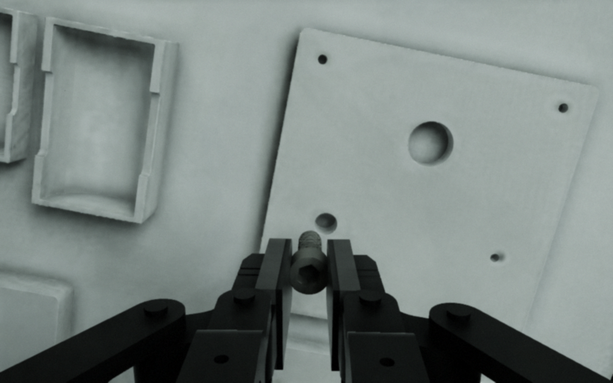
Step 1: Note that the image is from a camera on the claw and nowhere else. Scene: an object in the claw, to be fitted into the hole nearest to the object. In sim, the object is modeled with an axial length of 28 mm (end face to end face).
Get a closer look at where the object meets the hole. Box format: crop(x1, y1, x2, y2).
crop(250, 190, 350, 290)
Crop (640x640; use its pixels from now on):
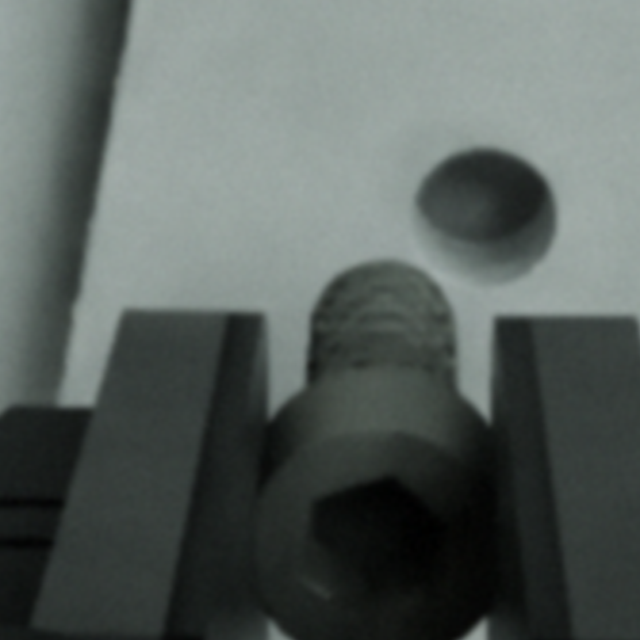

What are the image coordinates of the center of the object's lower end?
(383, 328)

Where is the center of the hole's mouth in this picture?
(483, 219)

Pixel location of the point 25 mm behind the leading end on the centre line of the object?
(377, 525)

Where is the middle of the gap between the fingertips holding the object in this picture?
(376, 561)

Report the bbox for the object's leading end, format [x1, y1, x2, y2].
[310, 260, 456, 395]

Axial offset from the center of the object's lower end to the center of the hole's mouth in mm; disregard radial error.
21.3 mm

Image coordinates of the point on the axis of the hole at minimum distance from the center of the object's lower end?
(495, 332)

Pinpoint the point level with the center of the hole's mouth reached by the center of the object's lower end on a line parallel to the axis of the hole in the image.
(383, 215)

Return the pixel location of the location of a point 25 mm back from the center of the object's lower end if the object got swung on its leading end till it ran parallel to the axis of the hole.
(383, 498)

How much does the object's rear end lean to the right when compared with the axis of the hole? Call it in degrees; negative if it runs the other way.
-0.8

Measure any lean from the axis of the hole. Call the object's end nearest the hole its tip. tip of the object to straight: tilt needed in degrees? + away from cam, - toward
+3.0°

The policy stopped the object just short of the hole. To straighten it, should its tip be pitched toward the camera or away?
Its tip should be pitched away from the camera.
